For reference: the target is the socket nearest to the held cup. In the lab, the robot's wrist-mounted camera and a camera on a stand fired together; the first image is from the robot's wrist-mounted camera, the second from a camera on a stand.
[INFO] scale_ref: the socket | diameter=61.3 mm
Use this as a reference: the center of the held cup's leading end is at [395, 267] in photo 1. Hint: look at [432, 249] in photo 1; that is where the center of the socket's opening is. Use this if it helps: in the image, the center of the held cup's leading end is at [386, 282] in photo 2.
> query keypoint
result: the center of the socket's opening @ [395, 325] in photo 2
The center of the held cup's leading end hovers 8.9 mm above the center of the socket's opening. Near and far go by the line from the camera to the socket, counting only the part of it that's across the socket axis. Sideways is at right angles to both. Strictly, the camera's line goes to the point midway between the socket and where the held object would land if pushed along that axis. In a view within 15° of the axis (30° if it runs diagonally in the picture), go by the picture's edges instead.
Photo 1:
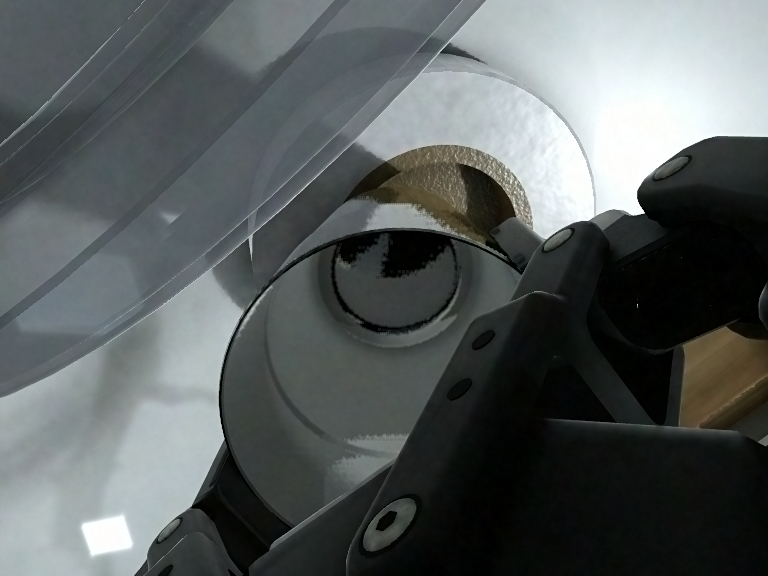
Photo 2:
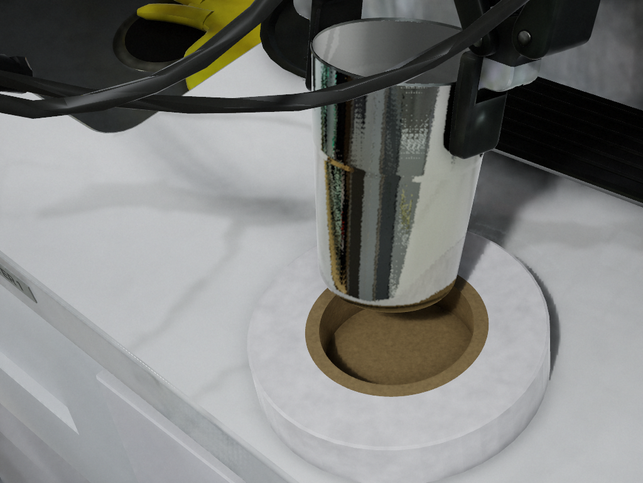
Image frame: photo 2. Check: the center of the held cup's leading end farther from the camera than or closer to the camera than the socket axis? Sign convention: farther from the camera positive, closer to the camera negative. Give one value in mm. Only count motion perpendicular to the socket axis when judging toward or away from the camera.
15.0

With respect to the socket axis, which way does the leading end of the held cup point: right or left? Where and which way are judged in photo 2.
left

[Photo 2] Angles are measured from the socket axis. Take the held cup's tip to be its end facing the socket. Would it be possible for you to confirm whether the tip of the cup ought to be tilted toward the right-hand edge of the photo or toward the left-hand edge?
It ought to be tilted toward the right-hand edge.

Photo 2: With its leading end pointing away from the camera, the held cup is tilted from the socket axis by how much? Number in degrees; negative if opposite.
-14

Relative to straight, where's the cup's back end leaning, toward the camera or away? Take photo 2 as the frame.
It's leaning away from the camera.
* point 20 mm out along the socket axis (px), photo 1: [450, 277]
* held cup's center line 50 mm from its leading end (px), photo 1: [398, 322]
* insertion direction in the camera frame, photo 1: [-0.23, -0.48, 0.85]
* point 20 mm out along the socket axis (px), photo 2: [391, 290]
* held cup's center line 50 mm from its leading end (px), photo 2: [394, 170]
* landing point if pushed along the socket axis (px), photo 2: [388, 298]
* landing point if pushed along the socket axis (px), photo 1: [388, 255]

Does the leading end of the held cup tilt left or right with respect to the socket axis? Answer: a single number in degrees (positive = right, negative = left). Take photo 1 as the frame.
6
